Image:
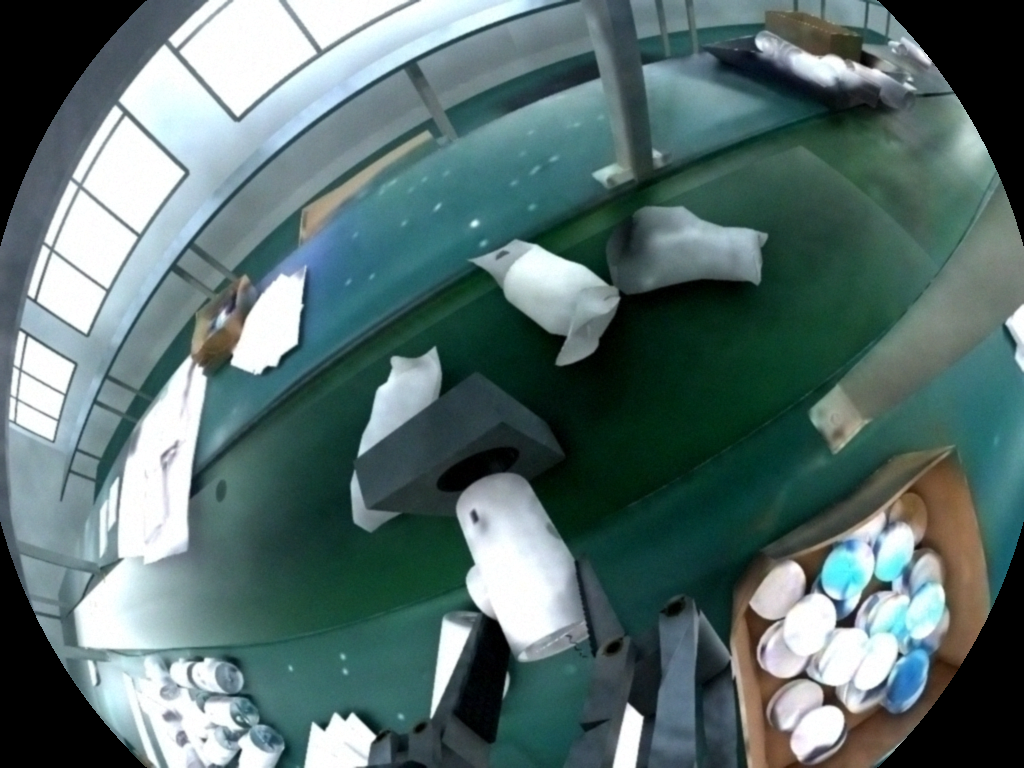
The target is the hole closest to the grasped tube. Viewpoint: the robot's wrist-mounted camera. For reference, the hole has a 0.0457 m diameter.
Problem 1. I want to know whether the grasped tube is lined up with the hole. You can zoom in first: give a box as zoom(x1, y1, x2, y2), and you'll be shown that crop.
zoom(340, 380, 710, 750)
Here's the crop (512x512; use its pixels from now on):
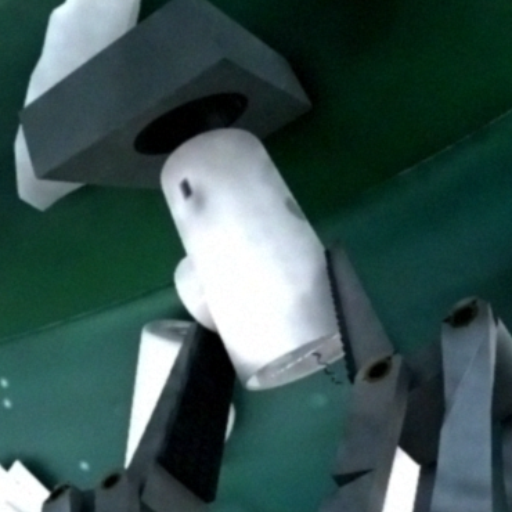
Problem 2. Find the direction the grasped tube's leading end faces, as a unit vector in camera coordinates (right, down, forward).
[-0.37, -0.50, 0.79]
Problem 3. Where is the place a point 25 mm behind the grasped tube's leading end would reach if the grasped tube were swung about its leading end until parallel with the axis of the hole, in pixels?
(236, 217)
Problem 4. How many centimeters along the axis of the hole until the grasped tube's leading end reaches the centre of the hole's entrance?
1.86 cm
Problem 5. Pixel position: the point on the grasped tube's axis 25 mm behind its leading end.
(232, 209)
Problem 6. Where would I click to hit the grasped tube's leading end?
(211, 163)
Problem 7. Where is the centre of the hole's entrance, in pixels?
(192, 126)
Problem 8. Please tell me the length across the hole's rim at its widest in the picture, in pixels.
106
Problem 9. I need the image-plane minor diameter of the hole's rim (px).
36
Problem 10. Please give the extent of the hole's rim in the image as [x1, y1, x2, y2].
[141, 97, 240, 151]
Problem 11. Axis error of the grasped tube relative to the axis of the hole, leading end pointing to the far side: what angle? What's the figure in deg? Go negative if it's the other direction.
+22.8
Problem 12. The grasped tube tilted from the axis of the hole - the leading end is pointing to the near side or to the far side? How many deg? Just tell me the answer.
22.8° to the far side
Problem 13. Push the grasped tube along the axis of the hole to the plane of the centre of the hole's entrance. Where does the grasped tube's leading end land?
(193, 125)
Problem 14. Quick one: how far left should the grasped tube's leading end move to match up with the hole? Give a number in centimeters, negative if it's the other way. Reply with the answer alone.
+0.07
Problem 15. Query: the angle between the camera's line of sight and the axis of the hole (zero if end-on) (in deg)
70.3
